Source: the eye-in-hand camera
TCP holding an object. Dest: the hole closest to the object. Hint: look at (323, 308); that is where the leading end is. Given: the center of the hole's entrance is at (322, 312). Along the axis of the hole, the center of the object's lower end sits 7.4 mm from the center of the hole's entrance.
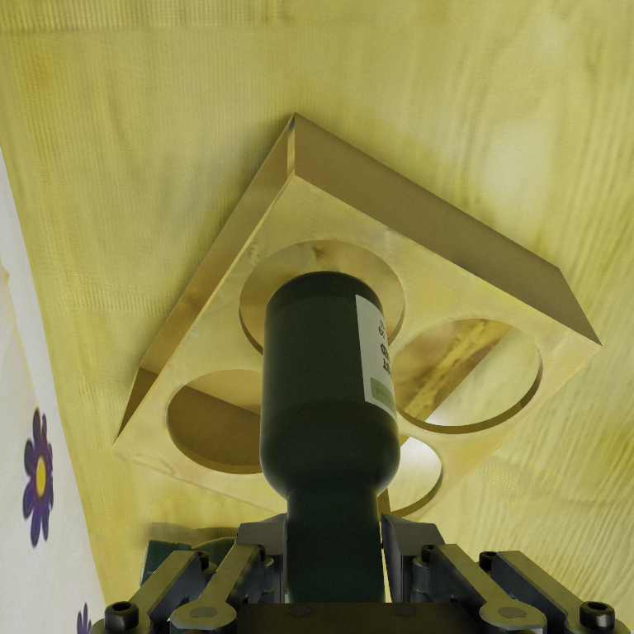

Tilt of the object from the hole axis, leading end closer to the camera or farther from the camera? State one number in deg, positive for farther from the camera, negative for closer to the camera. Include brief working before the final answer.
Leading end at (323, 308)
50 mm back along its center line: (328, 409)
If it were straight, that would be at (328, 394)
The difference has a component of 17.0 px farther from the camera
At about 2.1 px/mm, that's 17.0 / 2.1 = 8.1 mm
Its tail end leans asin(8.1 / 50) = 9° that way, so its leading end points closer to the camera
Answer: -9

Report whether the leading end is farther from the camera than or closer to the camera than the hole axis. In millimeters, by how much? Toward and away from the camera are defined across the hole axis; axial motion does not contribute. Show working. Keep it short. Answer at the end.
Leading end at (323, 308), hole at (322, 312)
Gap along the axis ≈ 7.4 mm
Pushed straight in, it lands at (323, 297)
Its miss has a component of 14.4 px closer to the camera
Scale that way ≈ 1.97 px/mm
Offset = 14.4 / 1.97 = 7.3 mm
Answer: Closer, 7.3 mm

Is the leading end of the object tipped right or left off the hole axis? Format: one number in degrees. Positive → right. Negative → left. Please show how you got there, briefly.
Leading end at (323, 308)
50 mm back along its center line: (328, 409)
If it were straight, that would be at (328, 394)
The difference has a component of 1.2 px left
At about 2.89 px/mm, that's 1.2 / 2.89 = 0.4 mm
Its tail end leans asin(0.4 / 50) = 0° that way
Answer: 0

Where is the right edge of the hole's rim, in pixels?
(406, 307)

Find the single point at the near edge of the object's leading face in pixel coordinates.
(321, 268)

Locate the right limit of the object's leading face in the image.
(377, 305)

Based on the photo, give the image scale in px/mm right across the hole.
2.4

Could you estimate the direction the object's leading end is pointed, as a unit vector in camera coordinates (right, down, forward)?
[-0.02, -0.72, 0.69]
